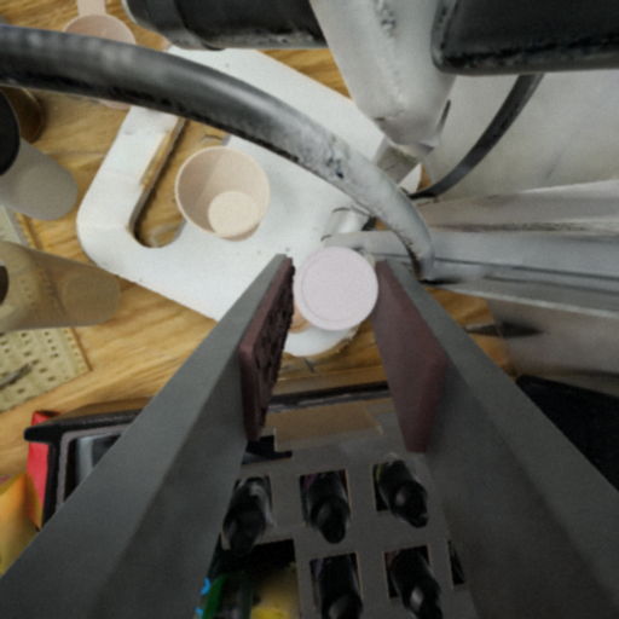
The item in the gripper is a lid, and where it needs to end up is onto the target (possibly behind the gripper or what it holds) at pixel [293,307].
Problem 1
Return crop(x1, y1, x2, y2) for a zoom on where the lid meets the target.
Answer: crop(250, 200, 440, 390)
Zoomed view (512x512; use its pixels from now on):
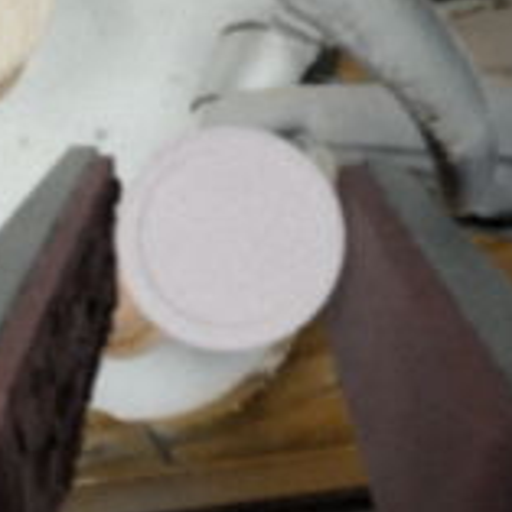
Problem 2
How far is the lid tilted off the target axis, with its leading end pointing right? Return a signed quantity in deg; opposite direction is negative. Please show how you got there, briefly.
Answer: Leading end at [227, 244]
10 mm back along its center line: [232, 228]
If it were straight, that would be at [245, 234]
The difference has a component of 12.3 px left
At about 10.31 px/mm, that's 12.3 / 10.31 = 1.2 mm
Its tail end leans asin(1.2 / 10) = 7° that way, so its leading end points right
=> 7
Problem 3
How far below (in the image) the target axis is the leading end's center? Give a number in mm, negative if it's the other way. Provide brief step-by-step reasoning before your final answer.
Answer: Leading end at [227, 244], target at [115, 289]
Gap along the axis ≈ 33.4 mm
Pushed straight on, it lands at [189, 264]
Its miss has a component of 24.8 px up in the image
Scale that way ≈ 6.67 px/mm
Offset = 24.8 / 6.67 = 3.7 mm
=> -3.7
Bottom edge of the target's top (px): [115, 361]
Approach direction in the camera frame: [-0.09, 0.03, 1.00]
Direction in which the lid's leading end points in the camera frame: [0.03, 0.09, 1.00]
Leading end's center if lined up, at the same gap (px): [126, 278]
